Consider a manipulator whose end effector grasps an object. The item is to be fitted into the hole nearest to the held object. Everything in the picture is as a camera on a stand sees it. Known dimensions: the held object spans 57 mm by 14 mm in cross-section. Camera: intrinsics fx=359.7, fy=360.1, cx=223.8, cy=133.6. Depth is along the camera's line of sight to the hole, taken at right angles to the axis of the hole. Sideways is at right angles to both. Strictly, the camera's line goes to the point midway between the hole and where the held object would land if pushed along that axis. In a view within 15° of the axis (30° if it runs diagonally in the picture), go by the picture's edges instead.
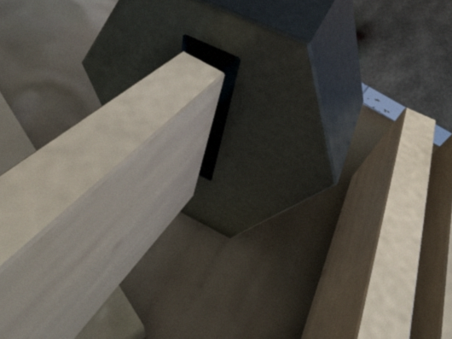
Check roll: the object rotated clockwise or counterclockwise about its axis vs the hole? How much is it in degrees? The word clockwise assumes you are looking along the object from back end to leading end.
clockwise, 1 degree

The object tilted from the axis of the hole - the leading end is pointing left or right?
right

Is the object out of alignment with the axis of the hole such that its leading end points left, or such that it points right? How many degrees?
right, 6 degrees

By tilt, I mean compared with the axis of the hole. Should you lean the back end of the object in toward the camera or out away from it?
away

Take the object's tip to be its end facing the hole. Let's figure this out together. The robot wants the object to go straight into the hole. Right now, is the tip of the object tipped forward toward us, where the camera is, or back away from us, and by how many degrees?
Back away from us, 3 degrees.

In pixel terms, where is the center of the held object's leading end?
[189, 133]

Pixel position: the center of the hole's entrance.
[199, 120]

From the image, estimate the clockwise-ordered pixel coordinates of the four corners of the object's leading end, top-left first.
[182, 49], [226, 72], [193, 195], [163, 176]

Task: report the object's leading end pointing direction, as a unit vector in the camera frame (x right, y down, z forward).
[0.49, -0.54, 0.68]

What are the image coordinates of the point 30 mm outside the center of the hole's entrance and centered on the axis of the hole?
[149, 185]

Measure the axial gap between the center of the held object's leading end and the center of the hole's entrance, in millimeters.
7 mm

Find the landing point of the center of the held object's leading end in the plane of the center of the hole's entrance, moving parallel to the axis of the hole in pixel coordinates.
[199, 120]

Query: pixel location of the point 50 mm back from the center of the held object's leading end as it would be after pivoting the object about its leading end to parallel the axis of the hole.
[84, 269]
